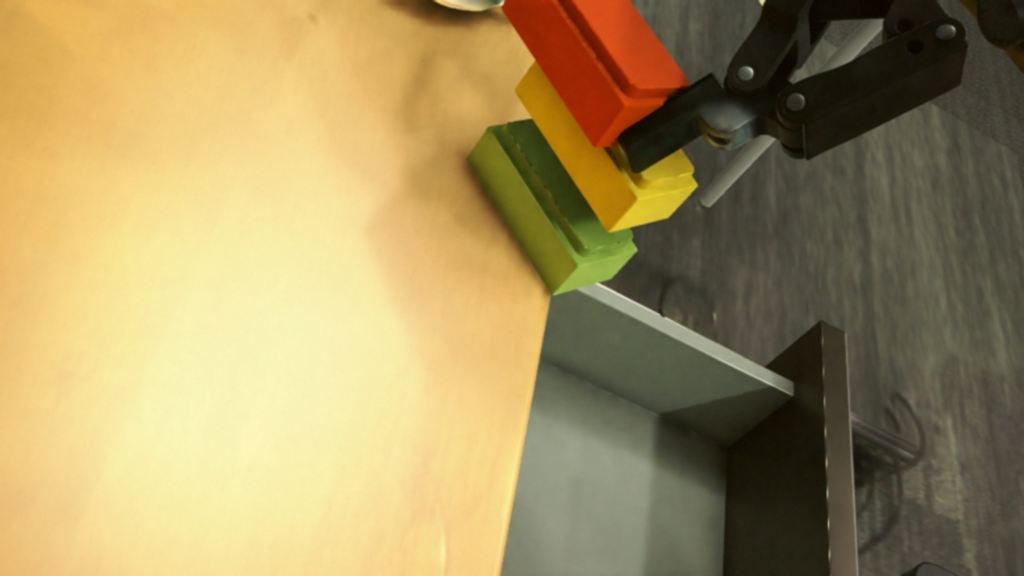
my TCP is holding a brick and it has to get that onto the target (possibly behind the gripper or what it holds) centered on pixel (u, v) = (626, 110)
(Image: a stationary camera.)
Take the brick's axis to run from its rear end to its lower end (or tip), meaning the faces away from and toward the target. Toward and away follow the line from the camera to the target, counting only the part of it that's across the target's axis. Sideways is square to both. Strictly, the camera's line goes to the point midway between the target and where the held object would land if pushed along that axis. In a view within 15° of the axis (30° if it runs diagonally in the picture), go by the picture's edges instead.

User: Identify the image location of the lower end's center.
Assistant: (581, 75)

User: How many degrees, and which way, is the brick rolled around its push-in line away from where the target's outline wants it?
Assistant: 5° clockwise.

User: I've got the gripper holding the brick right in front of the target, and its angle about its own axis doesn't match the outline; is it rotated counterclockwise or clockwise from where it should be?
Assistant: It's rotated 5° clockwise from where it should be.

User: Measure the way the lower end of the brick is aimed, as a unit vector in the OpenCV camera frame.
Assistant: [-0.45, 0.61, 0.66]

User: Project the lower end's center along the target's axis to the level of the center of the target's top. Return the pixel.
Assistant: (572, 87)

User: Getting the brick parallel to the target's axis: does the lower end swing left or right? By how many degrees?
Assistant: left, 3°

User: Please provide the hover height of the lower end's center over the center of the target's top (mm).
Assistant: 5.9 mm

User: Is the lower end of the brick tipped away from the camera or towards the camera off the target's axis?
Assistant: towards

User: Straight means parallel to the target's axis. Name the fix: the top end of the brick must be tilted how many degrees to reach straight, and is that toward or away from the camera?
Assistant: 2 degrees toward the camera
